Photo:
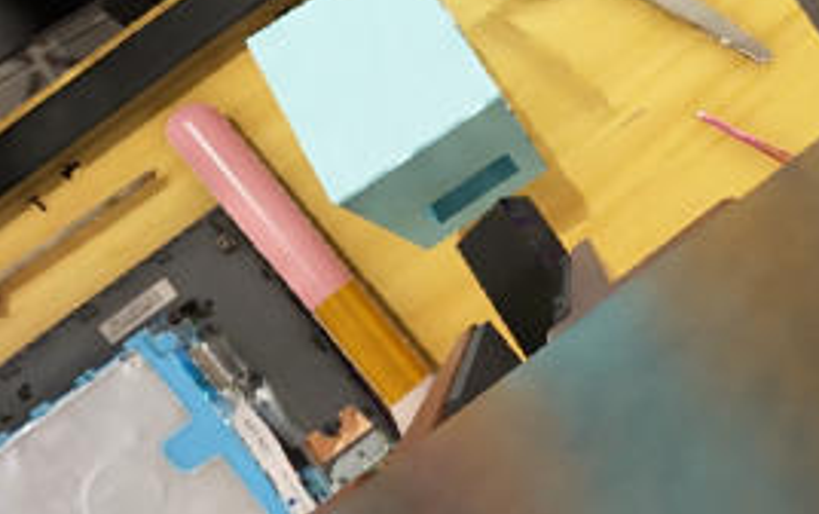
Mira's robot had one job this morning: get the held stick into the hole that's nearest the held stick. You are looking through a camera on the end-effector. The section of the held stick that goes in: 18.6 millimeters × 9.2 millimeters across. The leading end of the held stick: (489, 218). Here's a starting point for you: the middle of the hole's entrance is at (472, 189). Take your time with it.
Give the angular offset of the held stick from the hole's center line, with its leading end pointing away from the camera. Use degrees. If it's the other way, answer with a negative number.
0

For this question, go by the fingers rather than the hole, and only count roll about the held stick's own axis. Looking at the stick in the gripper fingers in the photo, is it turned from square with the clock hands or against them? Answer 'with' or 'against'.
against

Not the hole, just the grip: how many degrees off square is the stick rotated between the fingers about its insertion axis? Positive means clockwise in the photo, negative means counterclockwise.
-24°

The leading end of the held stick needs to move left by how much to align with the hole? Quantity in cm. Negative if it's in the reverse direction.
-0.02

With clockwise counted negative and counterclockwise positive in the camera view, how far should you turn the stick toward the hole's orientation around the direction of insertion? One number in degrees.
-31°

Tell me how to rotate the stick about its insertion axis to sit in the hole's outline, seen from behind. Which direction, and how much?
Clockwise, 31 degrees

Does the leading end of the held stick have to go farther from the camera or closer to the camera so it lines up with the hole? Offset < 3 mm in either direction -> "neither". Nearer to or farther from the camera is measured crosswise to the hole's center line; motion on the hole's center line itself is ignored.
Farther

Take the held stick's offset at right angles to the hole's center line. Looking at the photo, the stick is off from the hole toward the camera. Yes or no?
Yes

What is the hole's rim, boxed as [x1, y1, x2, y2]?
[419, 152, 520, 224]

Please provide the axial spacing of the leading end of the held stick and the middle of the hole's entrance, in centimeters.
1.05

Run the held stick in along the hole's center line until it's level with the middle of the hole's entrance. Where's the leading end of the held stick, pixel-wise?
(466, 181)
